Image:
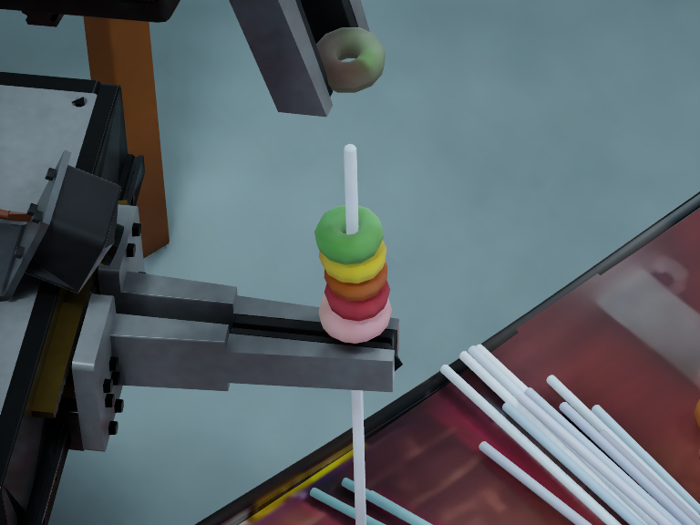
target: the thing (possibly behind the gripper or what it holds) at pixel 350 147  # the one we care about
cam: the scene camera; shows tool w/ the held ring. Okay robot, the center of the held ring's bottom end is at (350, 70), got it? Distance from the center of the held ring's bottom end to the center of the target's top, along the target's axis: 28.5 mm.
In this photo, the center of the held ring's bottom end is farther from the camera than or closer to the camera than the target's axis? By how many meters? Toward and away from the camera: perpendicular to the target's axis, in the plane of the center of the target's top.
closer, 0.0025 m
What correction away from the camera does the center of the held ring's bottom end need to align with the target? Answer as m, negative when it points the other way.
0.0025
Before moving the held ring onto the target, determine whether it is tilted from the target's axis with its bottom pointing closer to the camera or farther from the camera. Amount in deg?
farther, 4.2°
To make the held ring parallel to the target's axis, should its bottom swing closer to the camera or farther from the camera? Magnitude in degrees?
closer, 4.2°
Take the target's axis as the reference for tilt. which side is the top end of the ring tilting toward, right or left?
left
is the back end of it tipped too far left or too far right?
left
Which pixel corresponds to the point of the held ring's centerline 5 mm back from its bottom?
(348, 56)
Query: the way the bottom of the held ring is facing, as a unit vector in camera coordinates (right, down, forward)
[0.10, 0.63, 0.77]
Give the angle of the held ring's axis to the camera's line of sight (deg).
43.9°
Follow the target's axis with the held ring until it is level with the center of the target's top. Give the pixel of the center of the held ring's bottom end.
(351, 154)
